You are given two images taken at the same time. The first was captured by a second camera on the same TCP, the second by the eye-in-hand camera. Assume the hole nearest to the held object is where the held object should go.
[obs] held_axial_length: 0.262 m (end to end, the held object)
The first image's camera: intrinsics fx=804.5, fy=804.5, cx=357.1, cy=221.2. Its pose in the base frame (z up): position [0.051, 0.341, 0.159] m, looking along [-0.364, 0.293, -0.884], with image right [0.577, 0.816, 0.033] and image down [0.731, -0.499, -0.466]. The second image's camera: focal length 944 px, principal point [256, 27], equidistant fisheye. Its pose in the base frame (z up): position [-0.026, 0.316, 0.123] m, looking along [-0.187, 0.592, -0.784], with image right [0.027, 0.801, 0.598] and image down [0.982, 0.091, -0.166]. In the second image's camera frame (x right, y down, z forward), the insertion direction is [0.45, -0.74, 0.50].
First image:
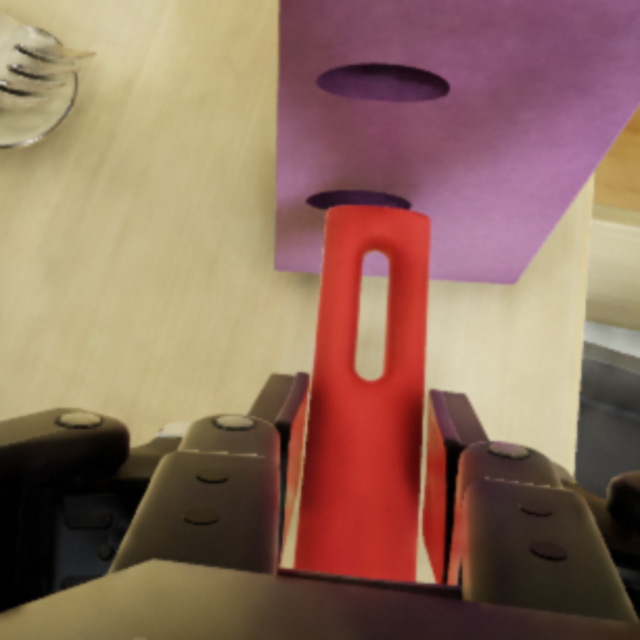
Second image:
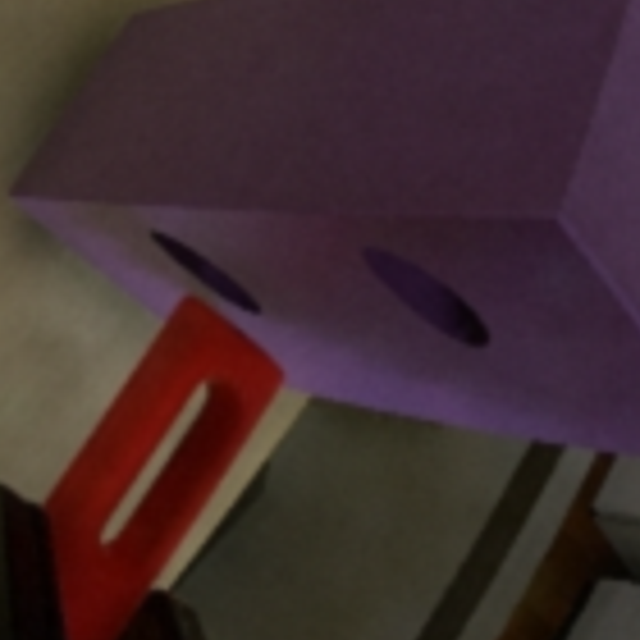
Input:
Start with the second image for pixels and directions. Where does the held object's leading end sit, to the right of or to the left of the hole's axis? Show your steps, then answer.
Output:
Leading end at [243, 332], hole at [209, 274]
Gap along the axis ≈ 6.6 mm
Pushed straight in, it lands at [264, 293]
Its miss has a component of 57.2 px to the right
Scale that way ≈ 6.85 px/mm
Offset = 57.2 / 6.85 = 8.4 mm
=> right
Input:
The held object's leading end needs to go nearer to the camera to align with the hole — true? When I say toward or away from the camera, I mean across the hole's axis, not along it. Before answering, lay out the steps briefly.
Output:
The second image: leading end at [243, 332], hole at [209, 274]
The first image: leading end at [380, 209], hole at [359, 202]
Let g be the gap along the axis, d the offset away from the second image's camera, and s the offset to the right in the second image
s ≈ 8.3 mm
In the second image it looks 4.8 mm out along the axis: 0.96 g + 0.27 d - 0.01 s = 4.8
In the first image it looks 4.4 mm across the axis (right is positive): 0.52 d + 0.86 s = 4.4
Solving: g = 6.6 mm, d = -5.3 mm
=> no
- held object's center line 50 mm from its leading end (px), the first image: [359, 458]
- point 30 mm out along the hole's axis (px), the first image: [356, 331]
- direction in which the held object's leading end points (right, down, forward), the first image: [0.08, -0.90, 0.43]
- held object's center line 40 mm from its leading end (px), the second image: [84, 568]
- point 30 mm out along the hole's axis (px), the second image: [108, 448]
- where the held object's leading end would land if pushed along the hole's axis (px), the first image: [380, 181]
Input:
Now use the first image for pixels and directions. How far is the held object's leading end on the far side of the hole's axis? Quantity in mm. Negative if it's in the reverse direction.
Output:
-8.9
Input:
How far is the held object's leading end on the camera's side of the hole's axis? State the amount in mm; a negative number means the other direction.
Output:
8.9
